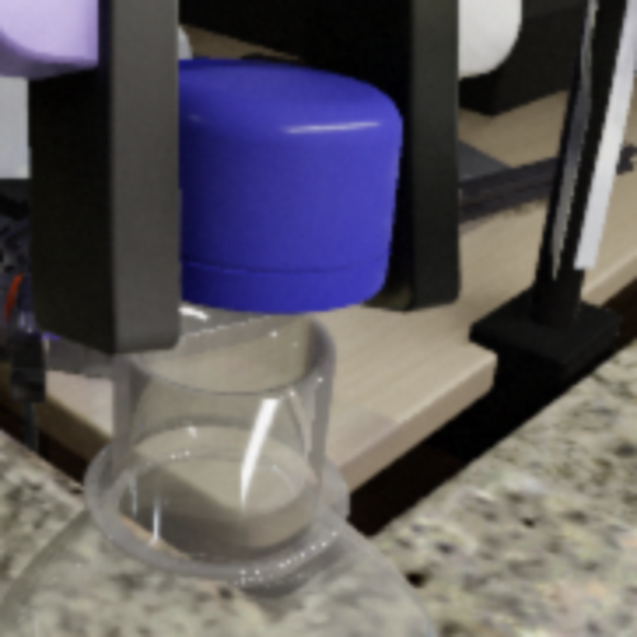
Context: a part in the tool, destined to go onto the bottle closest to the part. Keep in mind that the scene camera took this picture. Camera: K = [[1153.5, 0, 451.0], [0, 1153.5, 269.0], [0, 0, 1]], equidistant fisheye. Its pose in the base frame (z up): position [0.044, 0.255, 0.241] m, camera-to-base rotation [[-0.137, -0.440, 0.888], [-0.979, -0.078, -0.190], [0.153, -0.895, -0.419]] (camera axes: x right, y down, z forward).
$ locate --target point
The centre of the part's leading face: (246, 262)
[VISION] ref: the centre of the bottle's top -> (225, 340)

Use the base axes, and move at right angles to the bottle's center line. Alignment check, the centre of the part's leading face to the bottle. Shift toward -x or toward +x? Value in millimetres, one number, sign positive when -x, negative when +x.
-1.6
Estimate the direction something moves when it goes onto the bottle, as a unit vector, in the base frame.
[0.00, 0.00, -1.00]
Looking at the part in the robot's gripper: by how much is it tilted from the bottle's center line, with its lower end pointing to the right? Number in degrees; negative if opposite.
-1
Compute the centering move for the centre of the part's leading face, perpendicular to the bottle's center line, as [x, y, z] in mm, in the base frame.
[1.6, 1.6, 0.0]
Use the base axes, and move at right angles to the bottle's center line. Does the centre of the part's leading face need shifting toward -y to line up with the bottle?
no
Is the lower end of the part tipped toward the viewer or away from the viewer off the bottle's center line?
toward
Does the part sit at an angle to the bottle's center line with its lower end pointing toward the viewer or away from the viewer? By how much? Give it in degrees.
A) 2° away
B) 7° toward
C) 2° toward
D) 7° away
B
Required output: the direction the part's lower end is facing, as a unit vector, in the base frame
[-0.12, 0.02, -0.99]
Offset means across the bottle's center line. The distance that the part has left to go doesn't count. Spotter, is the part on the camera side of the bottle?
Yes
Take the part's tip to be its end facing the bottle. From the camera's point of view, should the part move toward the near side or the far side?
Toward the far side.
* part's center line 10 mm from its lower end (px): (256, 172)
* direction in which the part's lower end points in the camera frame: [-0.16, 0.94, 0.31]
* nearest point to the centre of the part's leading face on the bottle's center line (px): (232, 255)
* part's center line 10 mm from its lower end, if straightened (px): (254, 175)
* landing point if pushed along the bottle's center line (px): (239, 348)
